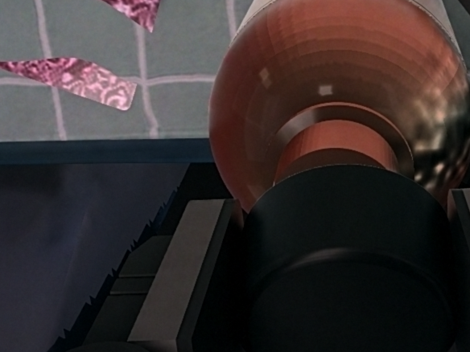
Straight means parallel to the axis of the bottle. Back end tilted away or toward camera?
away

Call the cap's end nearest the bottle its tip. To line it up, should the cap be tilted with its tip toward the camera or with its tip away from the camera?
Tilt it 15° with its tip away from the camera.

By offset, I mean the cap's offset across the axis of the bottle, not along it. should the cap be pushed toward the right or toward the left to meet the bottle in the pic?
toward the left

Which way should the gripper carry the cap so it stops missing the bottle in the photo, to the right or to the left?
It should carry it to the left.

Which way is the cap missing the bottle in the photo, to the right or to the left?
It's missing it to the right.

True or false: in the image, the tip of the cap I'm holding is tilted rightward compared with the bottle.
False

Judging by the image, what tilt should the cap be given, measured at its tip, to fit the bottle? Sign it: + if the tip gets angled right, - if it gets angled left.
2°

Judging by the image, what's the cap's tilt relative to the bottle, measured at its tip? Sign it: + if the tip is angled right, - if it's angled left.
-2°

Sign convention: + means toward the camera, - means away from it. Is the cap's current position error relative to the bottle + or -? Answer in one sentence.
The error is +.
